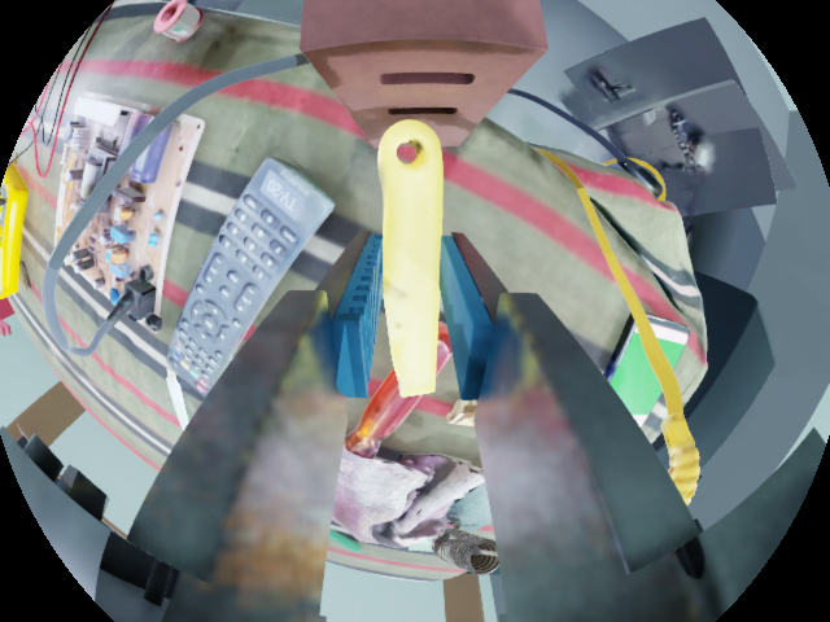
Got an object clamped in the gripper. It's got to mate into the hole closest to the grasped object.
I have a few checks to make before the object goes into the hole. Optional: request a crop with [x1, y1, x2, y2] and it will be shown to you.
[170, 50, 520, 400]
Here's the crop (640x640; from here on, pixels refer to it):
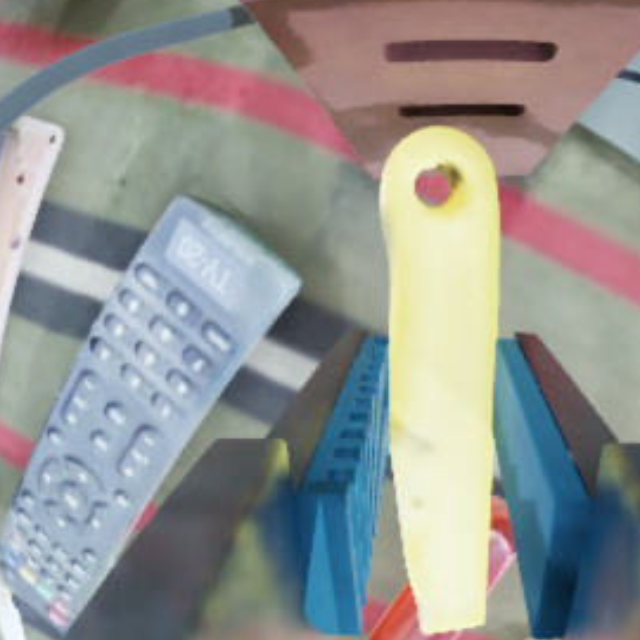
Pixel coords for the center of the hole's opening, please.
(462, 110)
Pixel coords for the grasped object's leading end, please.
(440, 127)
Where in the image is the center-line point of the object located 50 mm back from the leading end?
(445, 436)
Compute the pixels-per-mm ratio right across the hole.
6.0
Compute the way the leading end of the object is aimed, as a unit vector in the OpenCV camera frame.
[-0.02, -0.93, -0.37]
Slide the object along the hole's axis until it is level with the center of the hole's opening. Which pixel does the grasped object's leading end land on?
(439, 96)
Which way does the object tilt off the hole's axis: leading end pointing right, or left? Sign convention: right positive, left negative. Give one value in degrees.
1
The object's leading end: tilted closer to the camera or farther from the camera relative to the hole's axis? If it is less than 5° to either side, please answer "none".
none
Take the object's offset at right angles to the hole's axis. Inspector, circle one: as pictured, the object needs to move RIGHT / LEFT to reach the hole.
Right
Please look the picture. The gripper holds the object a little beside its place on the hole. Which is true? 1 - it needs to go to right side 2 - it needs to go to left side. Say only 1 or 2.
1
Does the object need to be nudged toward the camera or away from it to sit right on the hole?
Away from it
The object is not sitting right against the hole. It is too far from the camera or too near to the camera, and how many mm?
Too near to the camera, by 8.1 mm.
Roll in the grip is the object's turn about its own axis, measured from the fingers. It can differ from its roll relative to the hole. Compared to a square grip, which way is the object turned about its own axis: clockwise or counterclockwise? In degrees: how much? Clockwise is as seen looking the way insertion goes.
clockwise, 21°
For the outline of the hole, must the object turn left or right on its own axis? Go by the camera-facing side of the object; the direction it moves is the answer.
left
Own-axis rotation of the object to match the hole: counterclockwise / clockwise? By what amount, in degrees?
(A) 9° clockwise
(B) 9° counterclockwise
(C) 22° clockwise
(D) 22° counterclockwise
D
